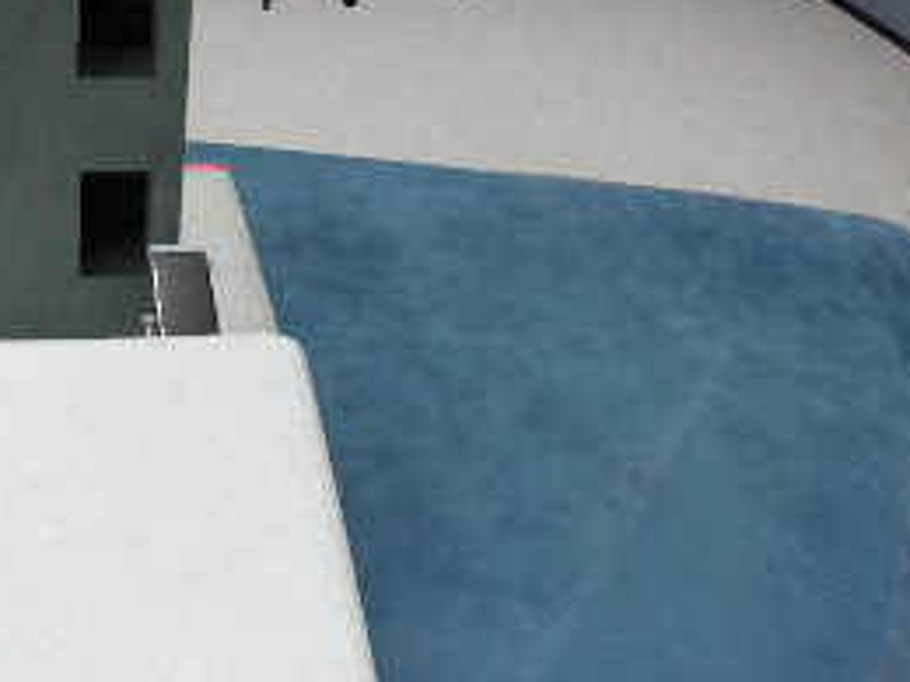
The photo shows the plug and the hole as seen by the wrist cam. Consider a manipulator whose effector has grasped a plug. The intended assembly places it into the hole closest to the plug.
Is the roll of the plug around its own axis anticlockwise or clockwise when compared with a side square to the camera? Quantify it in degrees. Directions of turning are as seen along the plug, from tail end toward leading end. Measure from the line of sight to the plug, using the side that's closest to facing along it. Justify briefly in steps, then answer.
Across its leading end, its midline runs from [144, 283] to [199, 282]
Square to the camera, that would run from [144, 286] to [199, 279]
So it's rolled about 9° clockwise
Answer: Clockwise, 9°
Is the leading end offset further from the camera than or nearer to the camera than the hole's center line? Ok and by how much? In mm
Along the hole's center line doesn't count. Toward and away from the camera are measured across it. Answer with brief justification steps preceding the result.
Leading end at [171, 282], hole at [114, 226]
Gap along the axis ≈ 26.1 mm
Pushed straight in, it lands at [158, 175]
Its miss has a component of 47.0 px nearer to the camera
Scale that way ≈ 5.83 px/mm
Offset = 47.0 / 5.83 = 8.1 mm
Answer: Nearer, 8.1 mm
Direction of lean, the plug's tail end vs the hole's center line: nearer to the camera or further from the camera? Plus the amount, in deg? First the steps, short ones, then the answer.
If it were straight, the plug would be seen about 37° from end-on
It's seen about 50° from end-on
Its tail end leans 50 - 37 = 13° further from the camera, so its leading end points nearer to the camera
Answer: Further, 13°
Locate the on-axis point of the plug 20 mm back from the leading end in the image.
[191, 428]
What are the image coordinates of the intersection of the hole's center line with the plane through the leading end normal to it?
[119, 339]
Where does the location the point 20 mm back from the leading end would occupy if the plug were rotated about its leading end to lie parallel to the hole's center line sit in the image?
[186, 400]
